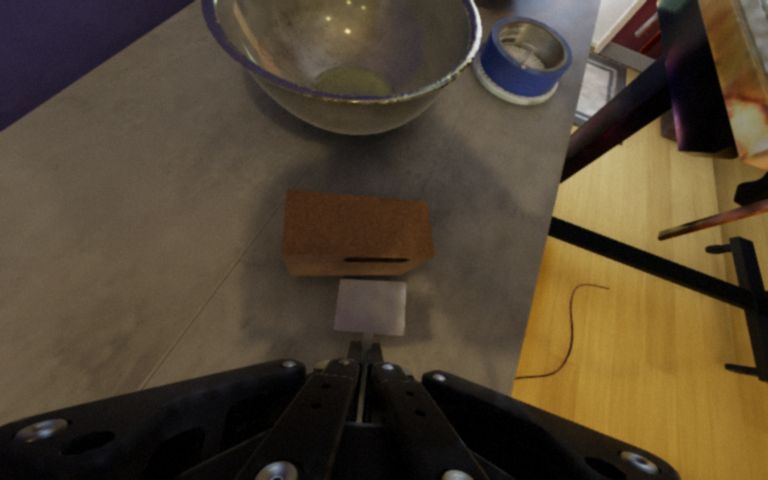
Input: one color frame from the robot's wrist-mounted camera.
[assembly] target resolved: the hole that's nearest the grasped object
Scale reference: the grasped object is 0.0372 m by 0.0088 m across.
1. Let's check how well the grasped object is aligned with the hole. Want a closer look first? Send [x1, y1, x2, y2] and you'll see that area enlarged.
[290, 210, 560, 480]
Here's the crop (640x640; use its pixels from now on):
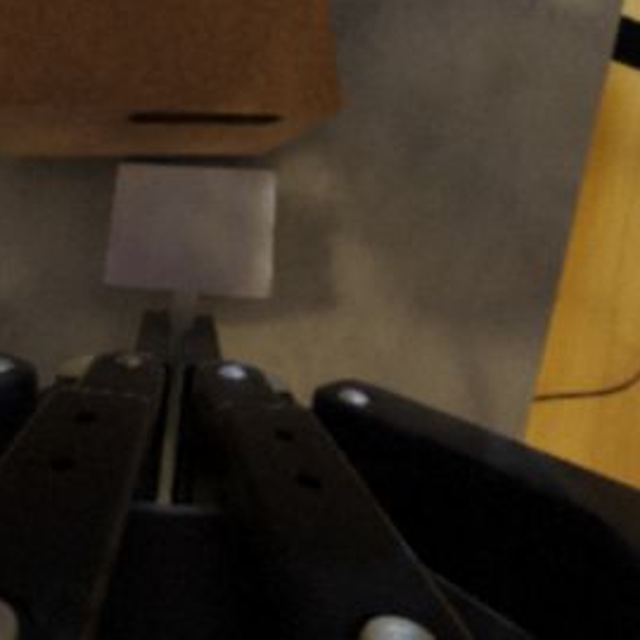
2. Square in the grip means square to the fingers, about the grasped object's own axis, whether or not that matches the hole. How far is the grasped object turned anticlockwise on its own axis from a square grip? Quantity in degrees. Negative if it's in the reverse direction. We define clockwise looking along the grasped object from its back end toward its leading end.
14
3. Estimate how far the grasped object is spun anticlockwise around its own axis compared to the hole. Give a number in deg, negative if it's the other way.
25
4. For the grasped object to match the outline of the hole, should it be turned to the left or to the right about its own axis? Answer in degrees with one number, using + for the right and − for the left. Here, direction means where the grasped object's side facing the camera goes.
25
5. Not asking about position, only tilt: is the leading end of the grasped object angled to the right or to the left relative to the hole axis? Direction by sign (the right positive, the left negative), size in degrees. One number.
8
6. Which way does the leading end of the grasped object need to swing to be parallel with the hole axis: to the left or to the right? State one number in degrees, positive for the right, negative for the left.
-8
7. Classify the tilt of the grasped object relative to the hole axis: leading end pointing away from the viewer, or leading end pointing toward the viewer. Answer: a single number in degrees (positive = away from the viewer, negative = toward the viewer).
0
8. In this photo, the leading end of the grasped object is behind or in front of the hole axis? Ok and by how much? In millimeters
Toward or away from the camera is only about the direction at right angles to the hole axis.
Unclear from this view: probably between 6.0 mm in front and 4.0 mm behind. A closer look or another angle would help.
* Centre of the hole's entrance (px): (207,118)
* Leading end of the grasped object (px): (196,169)
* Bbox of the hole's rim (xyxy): [126, 112, 282, 124]
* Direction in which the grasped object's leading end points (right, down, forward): [0.07, -0.95, 0.31]
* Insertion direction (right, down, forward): [-0.06, -0.95, 0.32]
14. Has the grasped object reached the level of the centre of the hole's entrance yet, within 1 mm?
No
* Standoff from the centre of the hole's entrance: 12.0 mm
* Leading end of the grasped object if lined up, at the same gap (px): (209,168)
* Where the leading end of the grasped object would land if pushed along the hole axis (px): (194,119)
